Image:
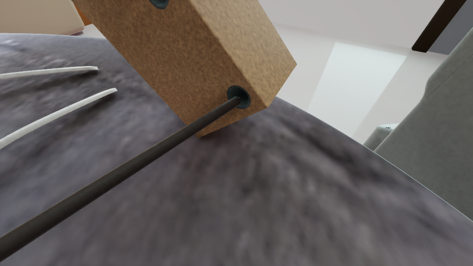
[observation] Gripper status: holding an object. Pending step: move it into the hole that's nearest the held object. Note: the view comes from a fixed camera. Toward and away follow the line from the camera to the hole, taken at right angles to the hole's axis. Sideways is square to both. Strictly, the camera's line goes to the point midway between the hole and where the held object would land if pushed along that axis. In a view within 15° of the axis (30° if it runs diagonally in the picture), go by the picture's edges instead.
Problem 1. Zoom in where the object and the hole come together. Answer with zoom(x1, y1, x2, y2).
zoom(170, 50, 270, 150)
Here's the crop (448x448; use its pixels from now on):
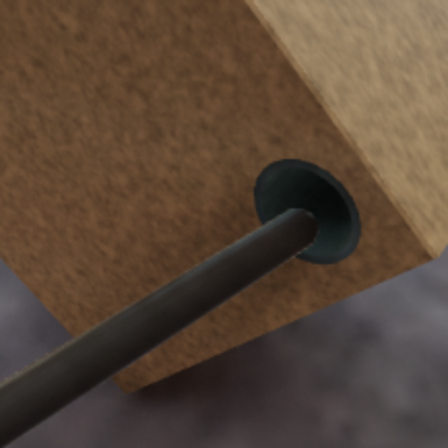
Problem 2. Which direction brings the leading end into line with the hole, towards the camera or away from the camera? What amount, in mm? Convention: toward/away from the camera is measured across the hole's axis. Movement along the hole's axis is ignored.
0.1 mm towards
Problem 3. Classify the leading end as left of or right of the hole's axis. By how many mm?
0.7 mm right
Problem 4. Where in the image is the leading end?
[307, 223]
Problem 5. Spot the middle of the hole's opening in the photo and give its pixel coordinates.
[306, 213]
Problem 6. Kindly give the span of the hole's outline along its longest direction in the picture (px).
103
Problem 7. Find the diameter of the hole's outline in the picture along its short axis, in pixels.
74
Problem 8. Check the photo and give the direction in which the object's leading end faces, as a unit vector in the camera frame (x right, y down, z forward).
[0.69, -0.52, 0.51]
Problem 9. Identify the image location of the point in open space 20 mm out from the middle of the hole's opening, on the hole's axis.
[190, 343]
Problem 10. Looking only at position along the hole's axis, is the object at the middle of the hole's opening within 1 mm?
yes
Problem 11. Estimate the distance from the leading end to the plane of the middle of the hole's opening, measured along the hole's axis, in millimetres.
0.7
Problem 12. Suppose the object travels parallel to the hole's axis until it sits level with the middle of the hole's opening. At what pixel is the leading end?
[310, 219]
